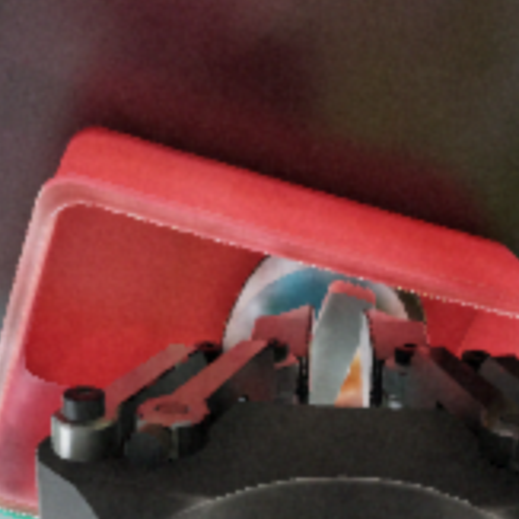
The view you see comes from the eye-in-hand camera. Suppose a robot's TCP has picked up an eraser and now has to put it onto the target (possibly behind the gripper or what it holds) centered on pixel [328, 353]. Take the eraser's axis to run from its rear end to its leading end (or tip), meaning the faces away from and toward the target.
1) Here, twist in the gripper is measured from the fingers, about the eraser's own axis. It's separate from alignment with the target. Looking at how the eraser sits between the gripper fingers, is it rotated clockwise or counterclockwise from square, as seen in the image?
Clockwise

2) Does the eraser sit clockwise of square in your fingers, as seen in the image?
Yes

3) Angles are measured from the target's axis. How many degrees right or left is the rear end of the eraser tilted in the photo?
10° left.

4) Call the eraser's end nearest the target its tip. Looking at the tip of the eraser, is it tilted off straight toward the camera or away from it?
Away

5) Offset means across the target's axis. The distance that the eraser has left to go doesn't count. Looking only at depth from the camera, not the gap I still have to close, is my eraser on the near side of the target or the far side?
It's on the near side.

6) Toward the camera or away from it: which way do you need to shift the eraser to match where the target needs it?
Away
